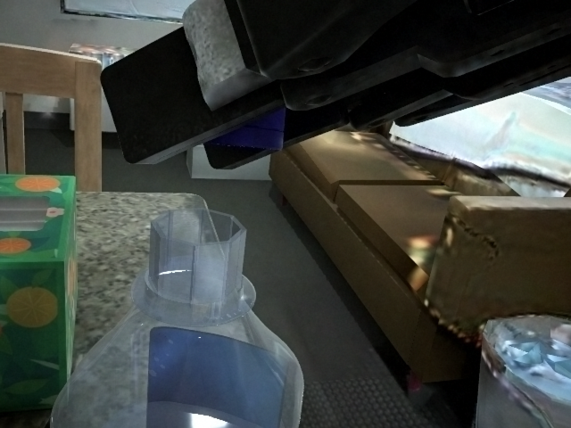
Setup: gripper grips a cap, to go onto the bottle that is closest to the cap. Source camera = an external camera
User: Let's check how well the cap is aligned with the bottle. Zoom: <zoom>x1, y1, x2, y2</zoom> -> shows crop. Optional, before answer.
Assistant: <zoom>90, 60, 330, 300</zoom>
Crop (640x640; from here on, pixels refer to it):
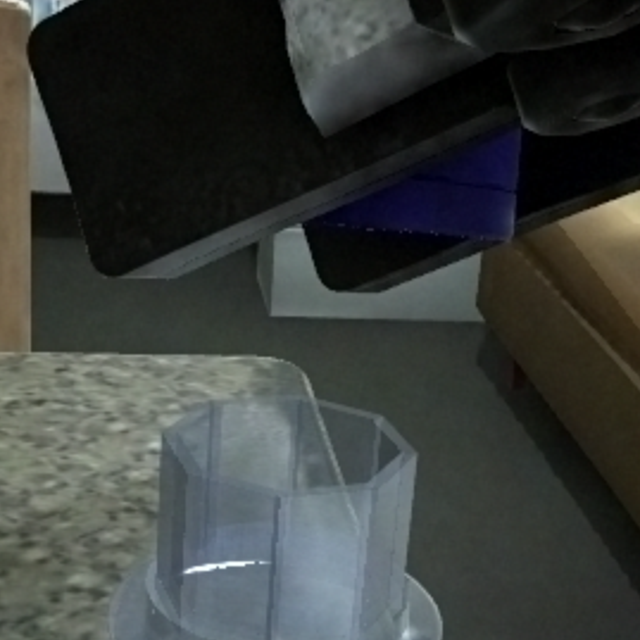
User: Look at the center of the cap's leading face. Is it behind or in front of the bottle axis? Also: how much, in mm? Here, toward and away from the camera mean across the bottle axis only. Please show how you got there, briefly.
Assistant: Lower end at (344, 226), bottle at (291, 442)
Gap along the axis ≈ 22.7 mm
Pushed straight on, it lands at (325, 462)
Its miss has a component of 18.0 px toward the viewer
Scale that way ≈ 4.5 px/mm
Offset = 18.0 / 4.5 = 4.0 mm
Answer: in front, 4.0 mm
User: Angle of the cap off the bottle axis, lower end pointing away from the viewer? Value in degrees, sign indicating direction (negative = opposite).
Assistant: -17
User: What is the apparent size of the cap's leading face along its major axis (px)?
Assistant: 341 px
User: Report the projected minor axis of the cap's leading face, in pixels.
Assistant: 2 px
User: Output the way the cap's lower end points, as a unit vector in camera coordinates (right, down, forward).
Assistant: [-0.09, 0.99, 0.10]
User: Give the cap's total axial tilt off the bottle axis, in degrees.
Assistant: 17°
